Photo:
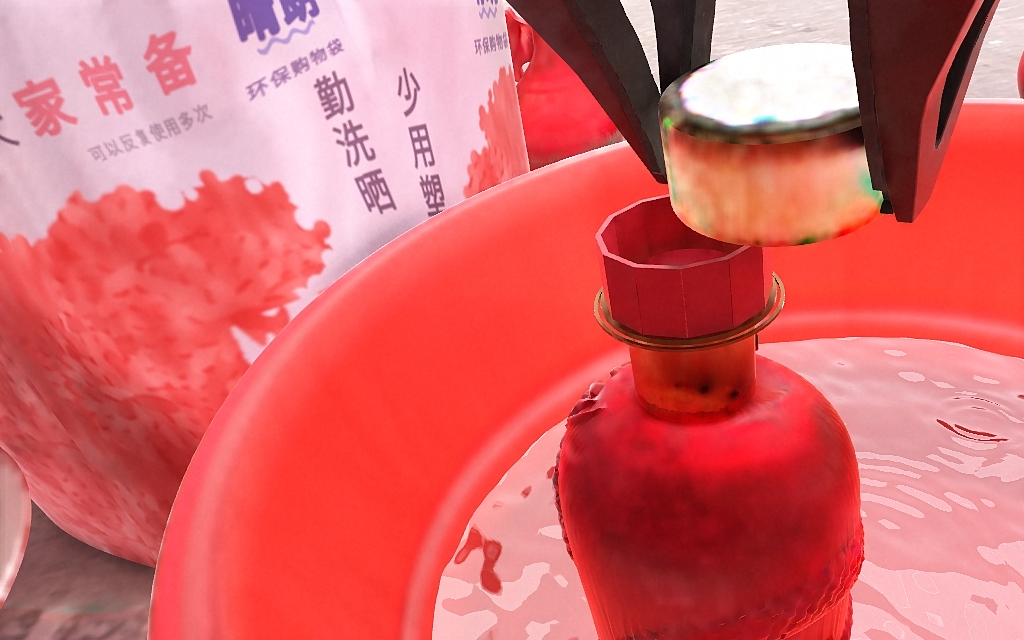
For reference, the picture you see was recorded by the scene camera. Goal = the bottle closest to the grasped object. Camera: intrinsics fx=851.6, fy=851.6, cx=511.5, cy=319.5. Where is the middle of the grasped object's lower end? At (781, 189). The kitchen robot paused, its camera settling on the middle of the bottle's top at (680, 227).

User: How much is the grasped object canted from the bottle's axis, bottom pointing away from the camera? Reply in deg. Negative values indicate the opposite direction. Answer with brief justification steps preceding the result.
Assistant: If it were straight, the grasped object would be seen about 66° from end-on
It's seen about 61° from end-on
Its back end leans 66 - 61 = 5° nearer to the camera, so its bottom points further from the camera
Answer: 5
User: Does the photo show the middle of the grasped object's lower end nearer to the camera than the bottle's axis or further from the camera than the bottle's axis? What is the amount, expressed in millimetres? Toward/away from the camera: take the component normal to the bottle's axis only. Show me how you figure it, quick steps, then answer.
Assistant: Bottom at (781, 189), bottle at (680, 227)
Gap along the axis ≈ 12.5 mm
Pushed straight on, it lands at (782, 242)
Its miss has a component of 23.5 px nearer to the camera
Scale that way ≈ 2.03 px/mm
Offset = 23.5 / 2.03 = 11.6 mm
Answer: 11.6 mm nearer
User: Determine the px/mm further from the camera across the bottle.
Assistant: 1.9
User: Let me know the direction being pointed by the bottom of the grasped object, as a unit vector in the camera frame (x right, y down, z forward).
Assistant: [0.21, 0.79, 0.57]
